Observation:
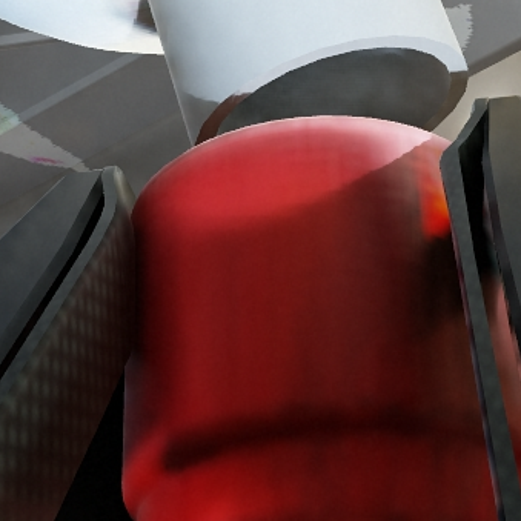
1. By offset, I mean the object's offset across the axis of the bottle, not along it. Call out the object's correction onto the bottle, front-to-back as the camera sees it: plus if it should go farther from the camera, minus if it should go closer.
+1 mm
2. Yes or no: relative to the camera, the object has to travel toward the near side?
No
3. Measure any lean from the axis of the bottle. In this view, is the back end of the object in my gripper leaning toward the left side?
Yes
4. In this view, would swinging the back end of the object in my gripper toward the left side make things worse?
Yes
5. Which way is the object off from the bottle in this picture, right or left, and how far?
Left, 3 mm
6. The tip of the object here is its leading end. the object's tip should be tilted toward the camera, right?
yes
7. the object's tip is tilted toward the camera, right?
no
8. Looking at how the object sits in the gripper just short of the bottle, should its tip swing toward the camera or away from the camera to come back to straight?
Its tip should swing 7.5° toward the camera.
